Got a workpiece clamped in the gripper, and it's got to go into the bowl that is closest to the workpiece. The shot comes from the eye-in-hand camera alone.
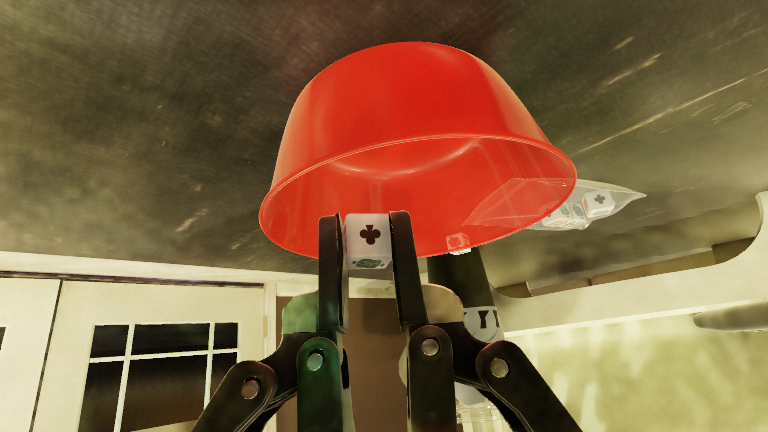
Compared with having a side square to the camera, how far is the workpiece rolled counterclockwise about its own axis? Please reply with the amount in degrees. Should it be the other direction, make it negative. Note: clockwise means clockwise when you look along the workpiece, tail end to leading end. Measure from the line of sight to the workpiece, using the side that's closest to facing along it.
-9

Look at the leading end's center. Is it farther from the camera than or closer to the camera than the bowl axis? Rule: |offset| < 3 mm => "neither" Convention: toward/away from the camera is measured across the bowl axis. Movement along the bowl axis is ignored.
Closer

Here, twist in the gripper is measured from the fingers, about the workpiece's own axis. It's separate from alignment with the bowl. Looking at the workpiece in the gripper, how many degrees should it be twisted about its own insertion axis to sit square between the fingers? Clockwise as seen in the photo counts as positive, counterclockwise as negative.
-11°

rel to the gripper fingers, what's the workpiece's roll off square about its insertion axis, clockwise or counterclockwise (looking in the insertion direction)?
clockwise

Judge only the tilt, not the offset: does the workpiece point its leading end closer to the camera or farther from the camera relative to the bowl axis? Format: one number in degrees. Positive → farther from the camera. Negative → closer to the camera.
2

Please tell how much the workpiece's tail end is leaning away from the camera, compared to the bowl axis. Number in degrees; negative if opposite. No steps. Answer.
-2

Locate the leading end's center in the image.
(365, 221)

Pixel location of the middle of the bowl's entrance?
(415, 220)

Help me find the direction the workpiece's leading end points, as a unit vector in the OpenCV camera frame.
[-0.08, -0.92, 0.38]

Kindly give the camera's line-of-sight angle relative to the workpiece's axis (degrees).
68°

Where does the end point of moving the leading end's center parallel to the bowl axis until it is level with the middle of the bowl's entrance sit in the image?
(365, 215)

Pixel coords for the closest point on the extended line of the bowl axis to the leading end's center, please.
(416, 225)

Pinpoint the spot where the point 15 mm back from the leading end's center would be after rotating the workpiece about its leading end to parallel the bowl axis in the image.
(369, 261)
